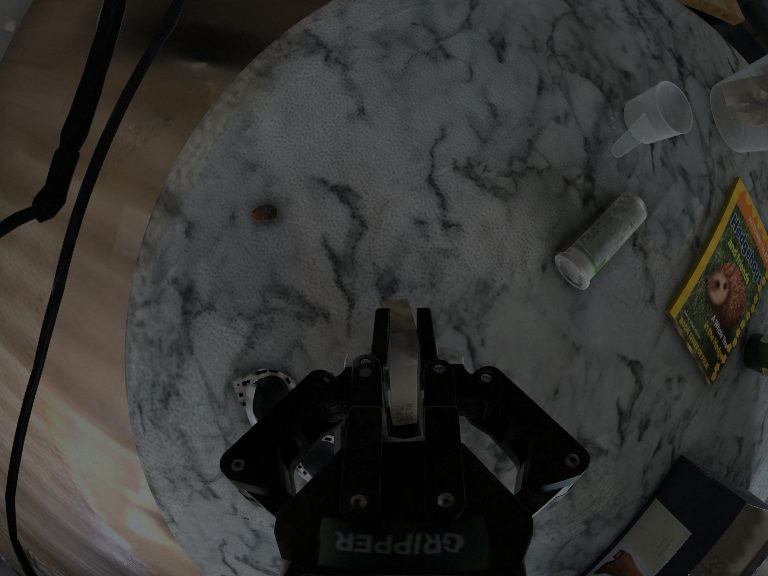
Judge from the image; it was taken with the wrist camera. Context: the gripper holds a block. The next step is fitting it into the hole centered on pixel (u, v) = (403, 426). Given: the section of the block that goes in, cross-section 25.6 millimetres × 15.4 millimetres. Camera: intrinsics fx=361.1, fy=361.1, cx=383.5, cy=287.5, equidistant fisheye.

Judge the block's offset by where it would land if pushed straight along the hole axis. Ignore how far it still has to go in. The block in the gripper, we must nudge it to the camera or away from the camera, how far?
To the camera, 10.7 mm.

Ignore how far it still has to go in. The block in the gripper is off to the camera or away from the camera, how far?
Away from the camera, 10.7 mm.

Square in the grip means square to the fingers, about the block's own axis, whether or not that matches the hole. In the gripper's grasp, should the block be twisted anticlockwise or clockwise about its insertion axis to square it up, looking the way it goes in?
Clockwise

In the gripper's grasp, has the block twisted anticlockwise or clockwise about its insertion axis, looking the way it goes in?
Anticlockwise

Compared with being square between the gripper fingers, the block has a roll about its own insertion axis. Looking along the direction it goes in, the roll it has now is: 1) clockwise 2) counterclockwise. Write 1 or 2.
2
